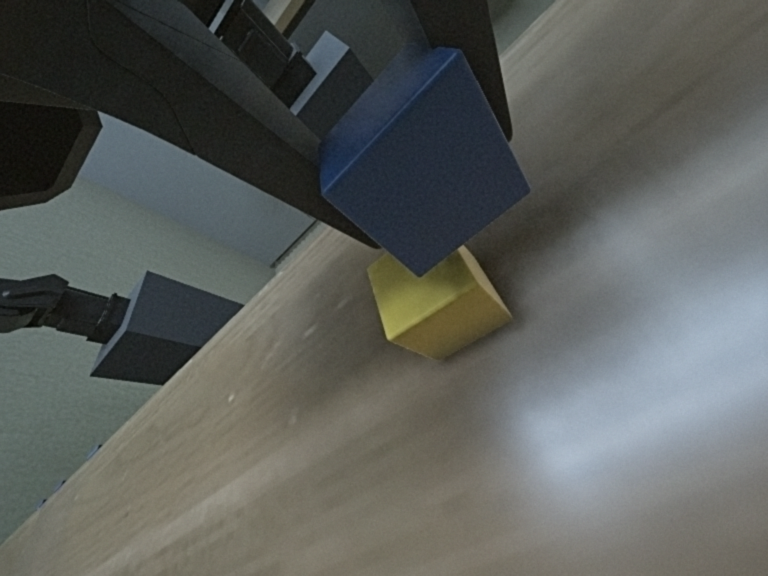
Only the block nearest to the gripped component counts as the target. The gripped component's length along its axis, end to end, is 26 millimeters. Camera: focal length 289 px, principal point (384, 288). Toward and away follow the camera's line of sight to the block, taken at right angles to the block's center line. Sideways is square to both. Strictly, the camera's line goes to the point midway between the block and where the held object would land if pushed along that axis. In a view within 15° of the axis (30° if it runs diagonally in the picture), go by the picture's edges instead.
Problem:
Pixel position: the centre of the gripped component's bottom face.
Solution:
(449, 210)

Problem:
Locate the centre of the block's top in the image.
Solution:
(411, 274)

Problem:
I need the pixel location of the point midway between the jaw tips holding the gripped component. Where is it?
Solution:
(443, 191)

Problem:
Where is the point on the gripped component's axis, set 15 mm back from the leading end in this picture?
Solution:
(408, 159)

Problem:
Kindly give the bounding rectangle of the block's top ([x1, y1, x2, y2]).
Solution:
[364, 212, 478, 342]

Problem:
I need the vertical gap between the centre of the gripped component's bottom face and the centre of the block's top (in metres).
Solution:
0.012

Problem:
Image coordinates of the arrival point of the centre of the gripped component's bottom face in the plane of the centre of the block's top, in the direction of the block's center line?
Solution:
(471, 236)

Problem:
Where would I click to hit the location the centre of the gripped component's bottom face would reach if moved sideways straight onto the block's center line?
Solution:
(385, 254)

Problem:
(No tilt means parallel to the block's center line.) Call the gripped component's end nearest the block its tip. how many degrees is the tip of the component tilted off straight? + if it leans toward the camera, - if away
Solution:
+8°

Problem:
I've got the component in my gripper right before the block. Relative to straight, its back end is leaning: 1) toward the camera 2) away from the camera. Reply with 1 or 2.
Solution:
2

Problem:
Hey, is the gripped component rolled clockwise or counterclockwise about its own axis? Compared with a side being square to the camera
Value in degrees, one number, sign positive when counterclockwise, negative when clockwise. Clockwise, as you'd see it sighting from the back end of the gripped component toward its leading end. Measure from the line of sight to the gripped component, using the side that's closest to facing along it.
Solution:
0

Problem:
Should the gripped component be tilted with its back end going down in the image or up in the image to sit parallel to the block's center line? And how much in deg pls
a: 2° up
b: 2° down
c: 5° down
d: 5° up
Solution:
b

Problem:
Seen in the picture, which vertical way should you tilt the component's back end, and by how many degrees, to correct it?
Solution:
Down, 2°

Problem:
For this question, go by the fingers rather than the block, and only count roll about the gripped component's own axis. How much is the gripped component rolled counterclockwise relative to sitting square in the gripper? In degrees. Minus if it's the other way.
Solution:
+1

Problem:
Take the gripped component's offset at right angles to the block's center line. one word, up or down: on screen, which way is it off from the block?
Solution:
up

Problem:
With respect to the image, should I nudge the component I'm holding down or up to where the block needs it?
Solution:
down

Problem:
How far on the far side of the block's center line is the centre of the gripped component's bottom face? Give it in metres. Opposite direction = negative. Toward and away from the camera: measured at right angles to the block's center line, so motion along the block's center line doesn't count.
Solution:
-0.006

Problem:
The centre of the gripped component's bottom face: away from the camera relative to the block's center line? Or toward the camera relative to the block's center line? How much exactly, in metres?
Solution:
0.006 m toward

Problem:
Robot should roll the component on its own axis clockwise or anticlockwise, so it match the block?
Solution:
clockwise

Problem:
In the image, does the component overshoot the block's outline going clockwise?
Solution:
No.

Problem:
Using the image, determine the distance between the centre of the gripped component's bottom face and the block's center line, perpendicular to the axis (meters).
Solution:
0.018
